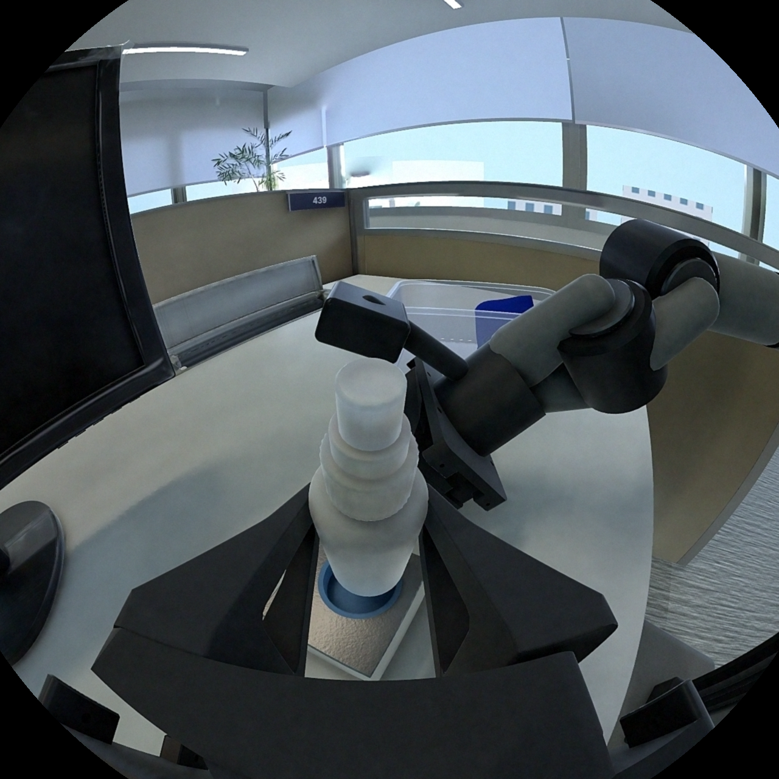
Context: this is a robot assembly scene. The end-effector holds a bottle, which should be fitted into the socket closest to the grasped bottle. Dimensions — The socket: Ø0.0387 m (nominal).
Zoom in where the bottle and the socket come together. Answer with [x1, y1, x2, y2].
[150, 250, 600, 700]
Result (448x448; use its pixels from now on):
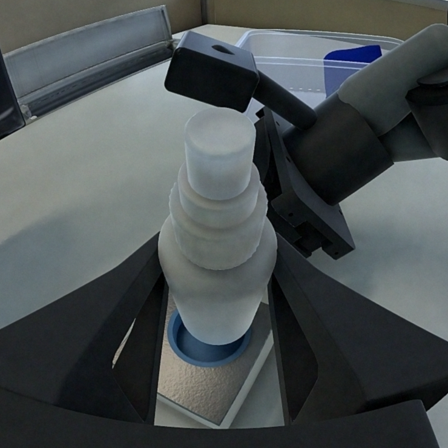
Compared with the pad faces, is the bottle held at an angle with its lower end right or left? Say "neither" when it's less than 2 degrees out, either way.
neither
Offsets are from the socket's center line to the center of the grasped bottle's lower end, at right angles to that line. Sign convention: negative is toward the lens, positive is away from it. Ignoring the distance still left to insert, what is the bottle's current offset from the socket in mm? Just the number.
2.9
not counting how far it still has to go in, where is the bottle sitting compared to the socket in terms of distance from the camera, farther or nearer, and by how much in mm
farther, 2.9 mm
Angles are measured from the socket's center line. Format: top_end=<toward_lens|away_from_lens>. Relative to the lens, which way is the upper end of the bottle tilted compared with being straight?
top_end=toward_lens
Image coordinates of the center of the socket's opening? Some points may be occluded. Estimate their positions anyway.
(208, 329)
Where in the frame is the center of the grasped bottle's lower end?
(217, 311)
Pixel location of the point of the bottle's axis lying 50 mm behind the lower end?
(217, 276)
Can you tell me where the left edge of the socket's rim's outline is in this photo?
(172, 335)
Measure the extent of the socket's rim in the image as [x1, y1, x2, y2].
[172, 299, 245, 362]
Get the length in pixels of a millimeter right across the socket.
1.9
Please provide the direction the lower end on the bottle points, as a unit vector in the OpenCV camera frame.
[-0.06, 0.72, 0.69]
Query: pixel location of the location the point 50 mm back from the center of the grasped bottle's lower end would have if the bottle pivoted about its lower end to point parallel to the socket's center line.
(206, 251)
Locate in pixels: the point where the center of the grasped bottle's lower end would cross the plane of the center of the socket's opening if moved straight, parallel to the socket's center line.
(219, 322)
